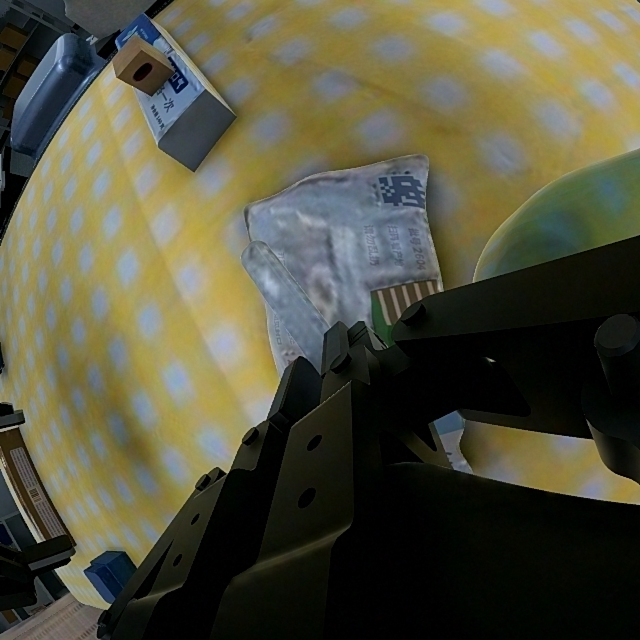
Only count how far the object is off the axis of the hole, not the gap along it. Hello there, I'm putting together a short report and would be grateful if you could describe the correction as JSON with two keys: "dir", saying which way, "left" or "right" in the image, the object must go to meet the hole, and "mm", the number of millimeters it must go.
{"dir": "left", "mm": 10.7}

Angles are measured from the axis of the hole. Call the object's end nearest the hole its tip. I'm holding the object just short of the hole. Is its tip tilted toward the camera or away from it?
Away from the camera.
